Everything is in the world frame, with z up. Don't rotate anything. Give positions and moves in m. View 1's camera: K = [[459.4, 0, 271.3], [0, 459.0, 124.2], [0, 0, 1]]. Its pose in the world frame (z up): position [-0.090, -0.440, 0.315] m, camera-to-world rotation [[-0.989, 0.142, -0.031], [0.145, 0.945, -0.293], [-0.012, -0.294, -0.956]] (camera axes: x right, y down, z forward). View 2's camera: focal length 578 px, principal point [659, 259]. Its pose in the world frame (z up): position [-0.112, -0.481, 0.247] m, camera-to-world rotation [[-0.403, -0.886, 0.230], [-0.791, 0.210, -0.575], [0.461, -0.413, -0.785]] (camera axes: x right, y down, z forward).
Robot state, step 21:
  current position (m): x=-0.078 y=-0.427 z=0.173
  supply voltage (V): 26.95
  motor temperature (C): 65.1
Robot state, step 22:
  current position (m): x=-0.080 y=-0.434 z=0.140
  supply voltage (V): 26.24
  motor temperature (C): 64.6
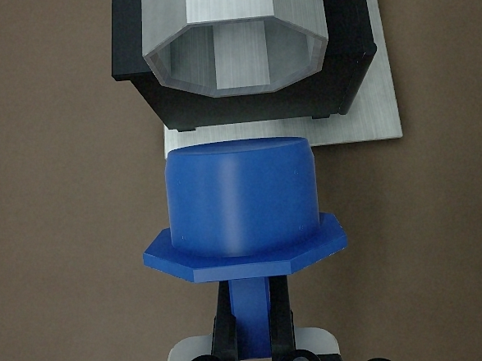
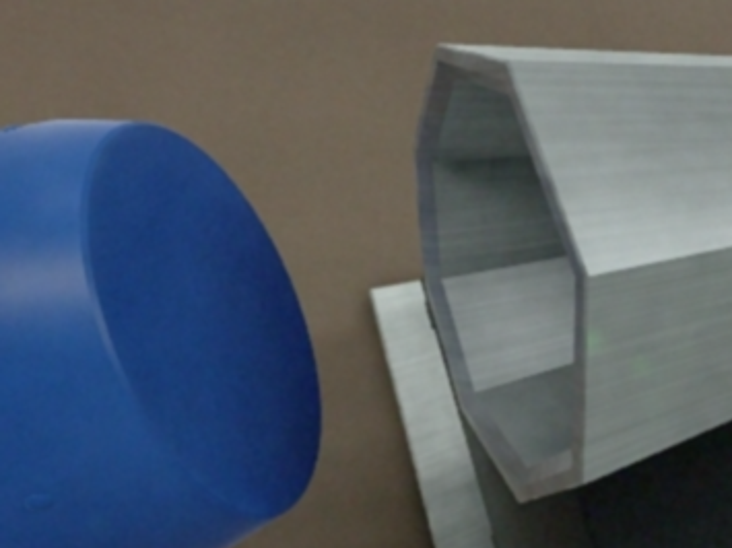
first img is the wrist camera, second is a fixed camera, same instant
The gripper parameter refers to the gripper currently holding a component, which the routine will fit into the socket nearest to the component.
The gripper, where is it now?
x=-0.080 y=-0.434 z=0.140
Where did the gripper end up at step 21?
x=-0.078 y=-0.427 z=0.173
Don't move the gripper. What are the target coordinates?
x=-0.080 y=-0.434 z=0.140
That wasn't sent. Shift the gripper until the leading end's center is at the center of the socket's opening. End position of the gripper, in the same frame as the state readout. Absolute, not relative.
x=-0.084 y=-0.460 z=0.145
